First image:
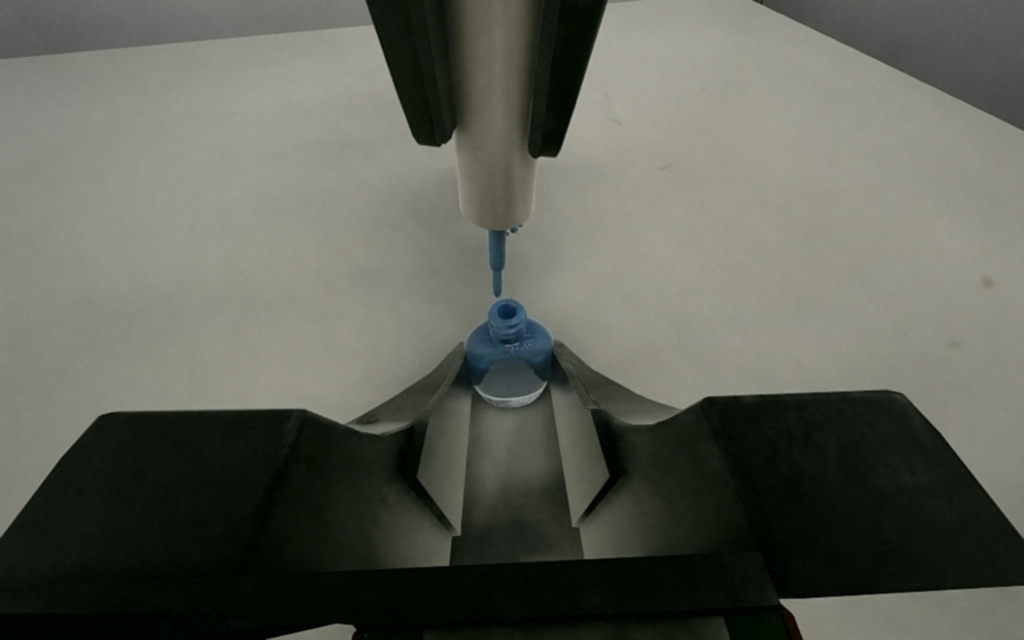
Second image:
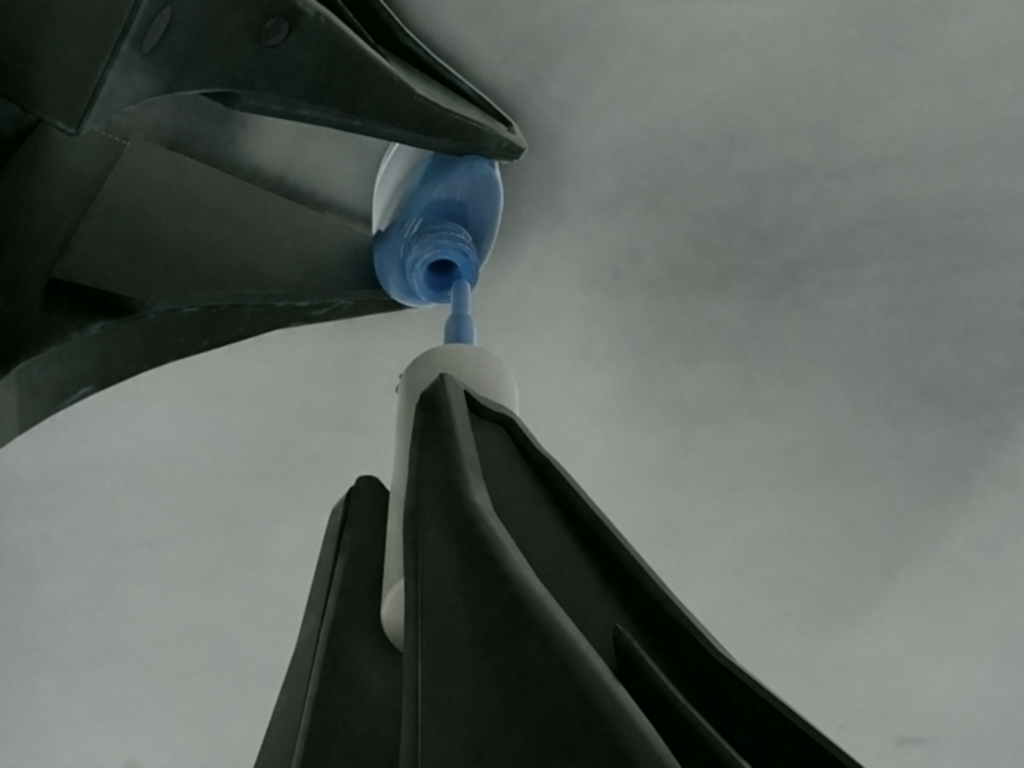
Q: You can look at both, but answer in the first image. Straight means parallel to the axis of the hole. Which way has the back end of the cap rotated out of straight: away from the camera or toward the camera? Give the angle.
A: Toward the camera, 3°

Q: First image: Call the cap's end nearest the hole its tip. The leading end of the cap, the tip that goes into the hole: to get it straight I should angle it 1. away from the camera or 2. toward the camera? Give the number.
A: 2

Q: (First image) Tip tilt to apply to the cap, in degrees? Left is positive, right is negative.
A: -2°

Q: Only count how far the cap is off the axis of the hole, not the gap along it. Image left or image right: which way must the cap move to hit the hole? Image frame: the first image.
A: Image right

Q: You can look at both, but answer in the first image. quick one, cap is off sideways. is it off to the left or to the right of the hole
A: to the left

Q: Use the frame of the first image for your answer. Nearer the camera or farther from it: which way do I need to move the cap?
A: Nearer the camera.

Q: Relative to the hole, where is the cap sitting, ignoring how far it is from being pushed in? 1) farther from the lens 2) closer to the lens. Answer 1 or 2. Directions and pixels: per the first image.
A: 1

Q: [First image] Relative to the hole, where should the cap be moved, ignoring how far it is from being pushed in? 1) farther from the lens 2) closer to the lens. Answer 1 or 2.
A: 2
